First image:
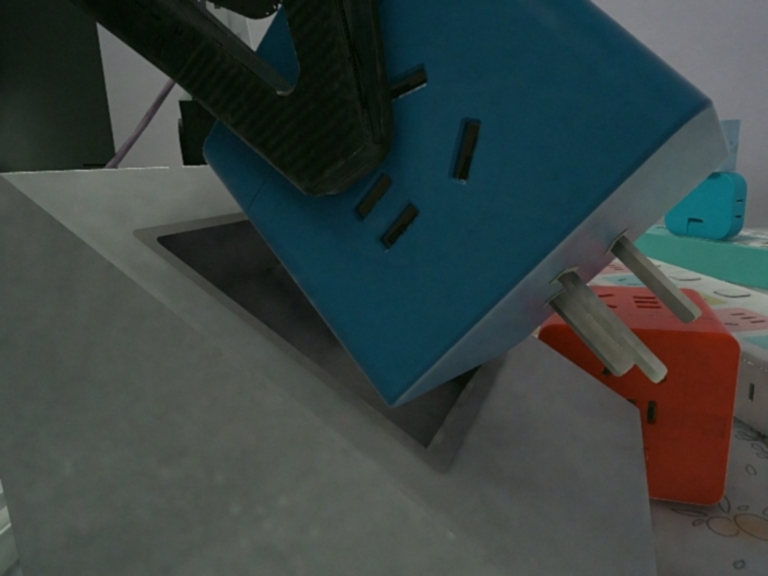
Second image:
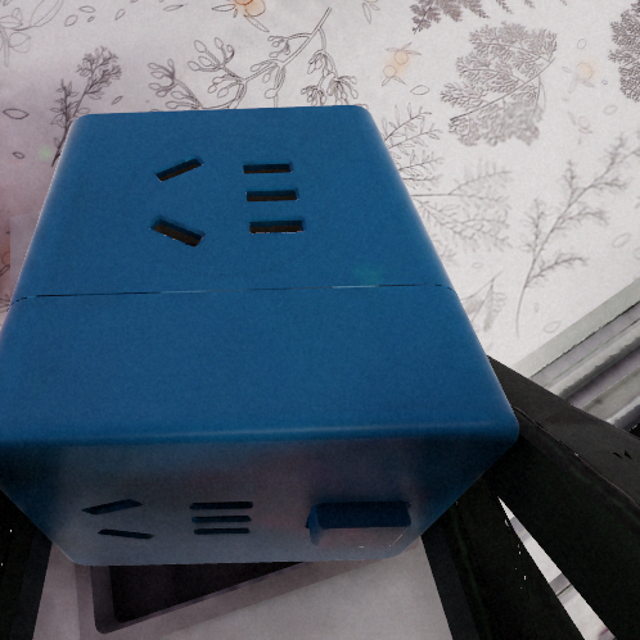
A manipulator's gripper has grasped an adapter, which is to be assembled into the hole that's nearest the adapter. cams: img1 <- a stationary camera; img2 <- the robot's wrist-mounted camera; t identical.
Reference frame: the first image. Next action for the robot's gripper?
Tilt the adapter's back end 9° left and 6° away from the camera, pivoting on its leading end. Roll it 13° counterclockwise, as seen from its back end. Shift the adapter 4 mm away from the camera. Then guide it straight in.

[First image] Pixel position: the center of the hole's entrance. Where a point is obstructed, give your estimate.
(359, 296)

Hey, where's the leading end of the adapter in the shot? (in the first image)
(374, 265)

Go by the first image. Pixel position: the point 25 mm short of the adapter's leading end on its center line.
(450, 175)

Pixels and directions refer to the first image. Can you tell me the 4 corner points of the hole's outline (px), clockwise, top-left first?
(151, 237), (317, 206), (502, 336), (433, 454)

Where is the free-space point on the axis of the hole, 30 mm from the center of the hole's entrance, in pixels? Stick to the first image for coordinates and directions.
(427, 180)

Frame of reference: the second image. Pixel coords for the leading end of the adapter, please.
(228, 401)

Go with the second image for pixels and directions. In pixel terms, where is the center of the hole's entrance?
(214, 416)

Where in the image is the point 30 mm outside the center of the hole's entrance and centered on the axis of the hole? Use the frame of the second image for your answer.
(209, 381)

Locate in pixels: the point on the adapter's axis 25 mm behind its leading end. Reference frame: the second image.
(228, 343)

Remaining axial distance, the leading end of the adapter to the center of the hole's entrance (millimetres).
10 mm

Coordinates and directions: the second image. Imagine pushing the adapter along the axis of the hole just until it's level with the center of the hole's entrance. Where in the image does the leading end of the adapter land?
(228, 411)

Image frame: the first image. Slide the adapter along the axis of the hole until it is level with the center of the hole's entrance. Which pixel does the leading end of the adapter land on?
(354, 300)

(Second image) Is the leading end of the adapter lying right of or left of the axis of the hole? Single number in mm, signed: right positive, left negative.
3

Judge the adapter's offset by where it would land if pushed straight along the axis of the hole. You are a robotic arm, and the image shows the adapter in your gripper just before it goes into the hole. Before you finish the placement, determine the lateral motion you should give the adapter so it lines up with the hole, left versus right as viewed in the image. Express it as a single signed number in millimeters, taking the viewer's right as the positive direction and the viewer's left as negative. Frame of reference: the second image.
-3 mm
